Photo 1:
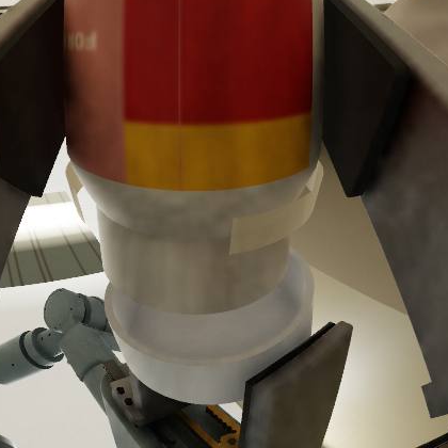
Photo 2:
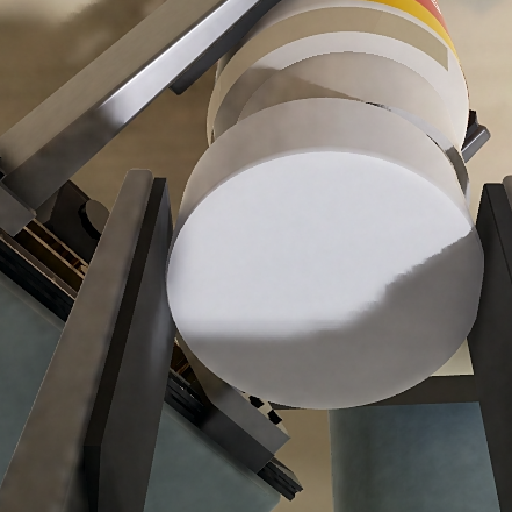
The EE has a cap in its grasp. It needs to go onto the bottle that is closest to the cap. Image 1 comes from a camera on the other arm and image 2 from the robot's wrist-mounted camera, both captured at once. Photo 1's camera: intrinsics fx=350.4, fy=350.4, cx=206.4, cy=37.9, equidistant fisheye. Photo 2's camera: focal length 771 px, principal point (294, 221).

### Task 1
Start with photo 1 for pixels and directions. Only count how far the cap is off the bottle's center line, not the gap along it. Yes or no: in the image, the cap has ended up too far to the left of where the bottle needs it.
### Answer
No
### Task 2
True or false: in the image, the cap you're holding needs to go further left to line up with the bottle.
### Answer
True
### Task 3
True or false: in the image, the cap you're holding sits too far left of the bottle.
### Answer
False
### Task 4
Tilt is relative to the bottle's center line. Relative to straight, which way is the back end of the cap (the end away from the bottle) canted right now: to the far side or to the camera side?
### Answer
Far side
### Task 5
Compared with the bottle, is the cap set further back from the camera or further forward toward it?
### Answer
Further forward
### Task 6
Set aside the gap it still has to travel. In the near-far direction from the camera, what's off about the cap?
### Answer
It's too near the camera.
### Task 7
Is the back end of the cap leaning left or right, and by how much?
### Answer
Right, 7°
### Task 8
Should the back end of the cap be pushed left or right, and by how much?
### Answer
Left, 7°
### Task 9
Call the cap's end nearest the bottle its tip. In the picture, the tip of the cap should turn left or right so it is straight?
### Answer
right
